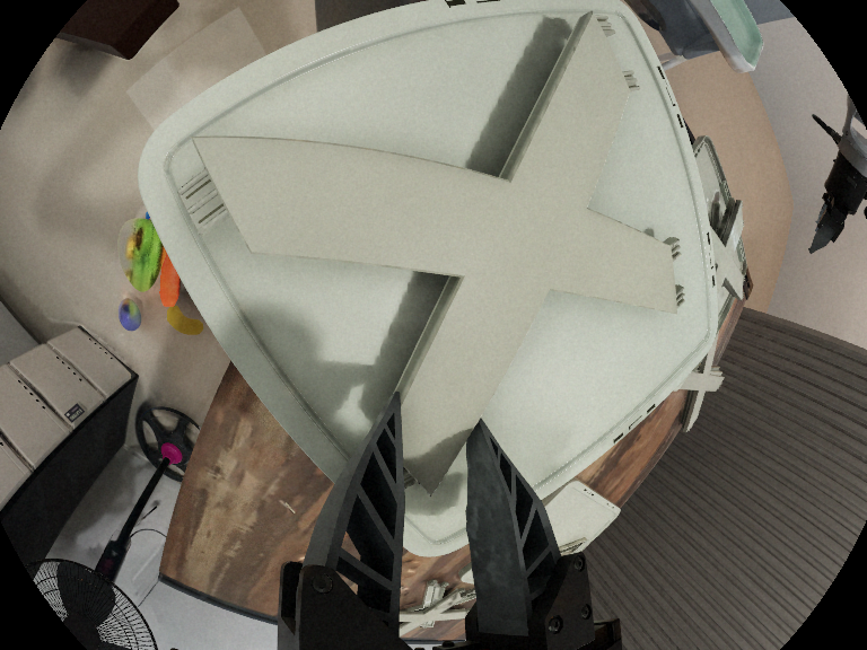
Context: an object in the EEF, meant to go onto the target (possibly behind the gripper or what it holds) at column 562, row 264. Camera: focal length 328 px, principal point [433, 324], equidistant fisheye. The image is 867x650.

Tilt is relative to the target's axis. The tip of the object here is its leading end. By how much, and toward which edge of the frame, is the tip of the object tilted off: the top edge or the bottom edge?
3° toward the top edge
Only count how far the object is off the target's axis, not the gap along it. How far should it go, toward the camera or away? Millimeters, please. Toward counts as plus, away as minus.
-28 mm
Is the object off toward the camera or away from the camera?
toward the camera
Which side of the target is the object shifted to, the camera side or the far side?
The camera side, 28 mm.
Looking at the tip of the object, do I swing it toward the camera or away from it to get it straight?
Away
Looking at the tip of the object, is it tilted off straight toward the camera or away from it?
Toward
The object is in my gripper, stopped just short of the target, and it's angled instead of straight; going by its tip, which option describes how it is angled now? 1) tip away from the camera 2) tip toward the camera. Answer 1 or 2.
2
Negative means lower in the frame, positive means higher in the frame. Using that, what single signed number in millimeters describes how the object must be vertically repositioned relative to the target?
-8 mm
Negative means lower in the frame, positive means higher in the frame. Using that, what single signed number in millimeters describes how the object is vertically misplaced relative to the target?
+8 mm
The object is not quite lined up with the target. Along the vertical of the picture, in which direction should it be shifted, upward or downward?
Downward
